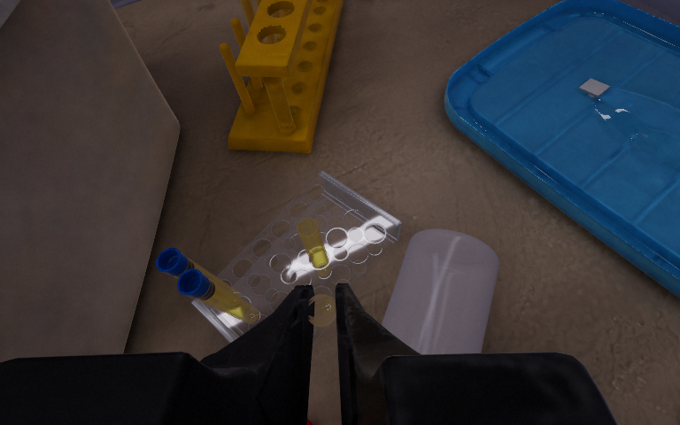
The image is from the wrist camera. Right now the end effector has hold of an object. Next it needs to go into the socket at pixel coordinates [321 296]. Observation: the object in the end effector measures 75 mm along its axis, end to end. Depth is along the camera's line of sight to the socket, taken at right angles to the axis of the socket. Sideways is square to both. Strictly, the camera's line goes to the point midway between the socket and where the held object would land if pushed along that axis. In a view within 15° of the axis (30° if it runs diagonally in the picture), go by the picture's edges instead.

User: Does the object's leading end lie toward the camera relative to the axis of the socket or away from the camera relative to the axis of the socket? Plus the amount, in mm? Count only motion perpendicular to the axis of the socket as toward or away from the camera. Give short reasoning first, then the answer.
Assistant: Bottom at [327, 305], socket at [321, 296]
Gap along the axis ≈ 11.1 mm
Pushed straight in, it lands at [329, 310]
Its miss has a component of 16.0 px toward the camera
Scale that way ≈ 1.58 px/mm
Offset = 16.0 / 1.58 = 10.1 mm
Answer: Toward, 10.1 mm

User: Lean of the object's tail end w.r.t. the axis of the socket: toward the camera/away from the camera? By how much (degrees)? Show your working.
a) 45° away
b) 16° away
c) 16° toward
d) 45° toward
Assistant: Bottom at [327, 305]
50 mm back along its center line: [324, 308]
If it were straight, that would be at [315, 279]
The difference has a component of 28.7 px toward the camera
At about 2.13 px/mm, that's 28.7 / 2.13 = 13.5 mm
Its tail end leans asin(13.5 / 50) = 16° that way, so its bottom points away from the camera
Answer: c
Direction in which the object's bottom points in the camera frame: [0.00, 0.24, 0.97]
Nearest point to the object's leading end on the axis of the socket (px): [318, 291]
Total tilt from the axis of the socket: 16°
